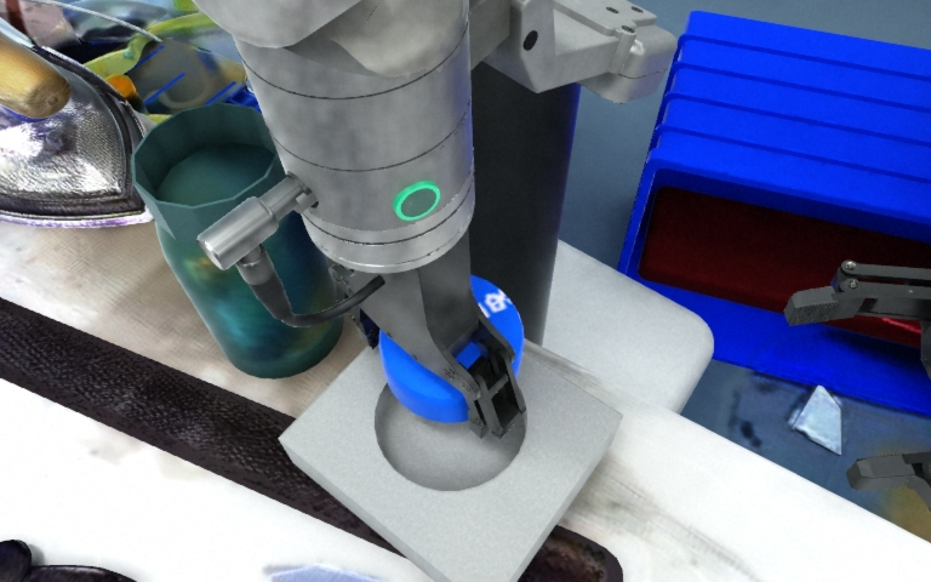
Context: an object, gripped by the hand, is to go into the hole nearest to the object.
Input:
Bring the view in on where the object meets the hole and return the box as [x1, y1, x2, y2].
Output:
[260, 180, 630, 550]
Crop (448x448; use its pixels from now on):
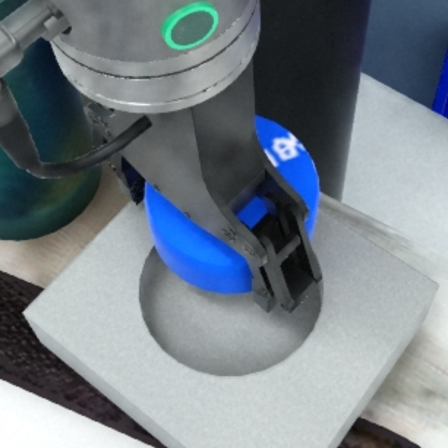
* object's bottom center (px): [232, 214]
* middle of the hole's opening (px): [231, 285]
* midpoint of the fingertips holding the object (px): [207, 239]
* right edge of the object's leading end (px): [315, 207]
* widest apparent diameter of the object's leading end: 166 px
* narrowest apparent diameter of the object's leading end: 150 px
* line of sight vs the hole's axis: 24°
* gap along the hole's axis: 3.6 mm
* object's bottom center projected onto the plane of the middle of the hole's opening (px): [232, 218]

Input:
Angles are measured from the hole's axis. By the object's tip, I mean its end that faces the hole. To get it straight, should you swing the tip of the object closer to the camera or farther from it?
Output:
closer

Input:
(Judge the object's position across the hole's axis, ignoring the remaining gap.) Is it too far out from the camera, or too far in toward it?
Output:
Too far out from the camera, 32.2 mm.

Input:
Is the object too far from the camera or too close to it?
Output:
Too far from the camera, by 32.2 mm.

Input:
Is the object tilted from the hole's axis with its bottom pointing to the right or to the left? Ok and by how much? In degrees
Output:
1° right
